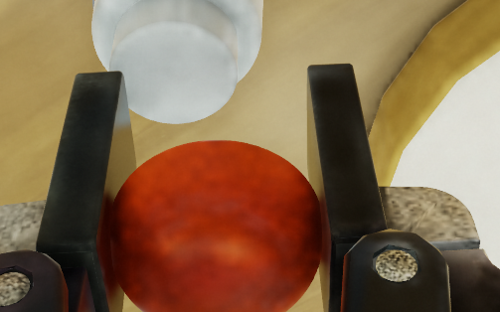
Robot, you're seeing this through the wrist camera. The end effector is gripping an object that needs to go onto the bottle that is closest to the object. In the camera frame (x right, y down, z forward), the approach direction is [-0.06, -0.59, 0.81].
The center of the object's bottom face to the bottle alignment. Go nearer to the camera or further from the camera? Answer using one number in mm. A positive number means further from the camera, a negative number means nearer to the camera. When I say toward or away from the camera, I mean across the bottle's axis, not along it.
-0.1
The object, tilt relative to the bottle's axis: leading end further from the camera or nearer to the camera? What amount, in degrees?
6 deg further
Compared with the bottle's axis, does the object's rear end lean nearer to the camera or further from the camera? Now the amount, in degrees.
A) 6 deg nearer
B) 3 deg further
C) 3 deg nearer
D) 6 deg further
A
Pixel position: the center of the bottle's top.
(173, 77)
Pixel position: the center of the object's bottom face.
(217, 223)
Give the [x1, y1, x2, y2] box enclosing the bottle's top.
[108, 23, 237, 126]
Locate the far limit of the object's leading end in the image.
(211, 299)
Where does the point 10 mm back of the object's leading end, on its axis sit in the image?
(216, 273)
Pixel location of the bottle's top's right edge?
(238, 80)
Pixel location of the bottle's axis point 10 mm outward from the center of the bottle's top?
(169, 114)
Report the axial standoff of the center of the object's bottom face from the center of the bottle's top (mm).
33.2
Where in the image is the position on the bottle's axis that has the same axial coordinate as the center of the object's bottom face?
(160, 220)
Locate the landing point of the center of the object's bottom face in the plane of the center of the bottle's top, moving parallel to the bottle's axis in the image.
(220, 80)
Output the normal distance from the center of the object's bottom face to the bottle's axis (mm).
8.0
